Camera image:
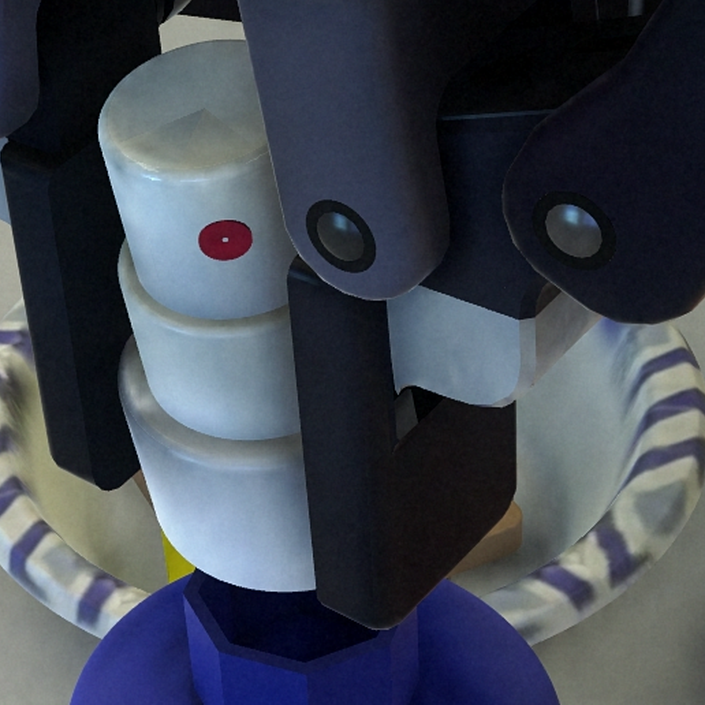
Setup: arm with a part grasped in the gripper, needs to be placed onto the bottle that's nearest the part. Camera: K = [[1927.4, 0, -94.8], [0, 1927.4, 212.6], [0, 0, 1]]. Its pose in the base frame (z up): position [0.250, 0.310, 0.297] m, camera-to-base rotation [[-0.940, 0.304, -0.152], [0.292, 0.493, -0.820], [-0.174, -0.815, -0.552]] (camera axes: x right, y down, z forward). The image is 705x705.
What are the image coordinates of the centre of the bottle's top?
[297, 586]

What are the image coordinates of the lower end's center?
[297, 476]

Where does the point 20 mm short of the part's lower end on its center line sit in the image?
[260, 330]

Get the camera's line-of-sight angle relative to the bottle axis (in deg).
44

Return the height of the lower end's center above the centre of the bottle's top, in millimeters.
12.9

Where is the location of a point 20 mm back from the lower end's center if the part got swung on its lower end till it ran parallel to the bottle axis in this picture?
[283, 310]

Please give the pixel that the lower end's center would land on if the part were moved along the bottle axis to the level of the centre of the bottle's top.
[305, 573]

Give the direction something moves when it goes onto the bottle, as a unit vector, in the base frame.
[0.00, 0.00, -1.00]

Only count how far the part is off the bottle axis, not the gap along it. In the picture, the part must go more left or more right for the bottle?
More left

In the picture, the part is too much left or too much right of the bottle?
Too much right

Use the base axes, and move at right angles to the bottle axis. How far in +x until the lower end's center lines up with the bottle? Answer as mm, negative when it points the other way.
1.4

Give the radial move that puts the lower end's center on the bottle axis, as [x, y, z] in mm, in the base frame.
[1.4, 1.2, 0.0]

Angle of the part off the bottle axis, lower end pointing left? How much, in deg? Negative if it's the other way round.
-6

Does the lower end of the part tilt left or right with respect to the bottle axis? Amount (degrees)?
6° right

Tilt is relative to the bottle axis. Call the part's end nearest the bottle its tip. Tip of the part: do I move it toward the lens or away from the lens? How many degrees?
Toward the lens, 7°

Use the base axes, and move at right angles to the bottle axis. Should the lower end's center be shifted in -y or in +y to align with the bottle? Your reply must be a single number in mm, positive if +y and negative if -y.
1.2

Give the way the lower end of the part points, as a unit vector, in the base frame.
[-0.14, -0.06, -0.99]

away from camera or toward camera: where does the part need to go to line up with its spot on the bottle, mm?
toward camera, 1.6 mm

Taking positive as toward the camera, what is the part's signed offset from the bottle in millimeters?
-1.6 mm
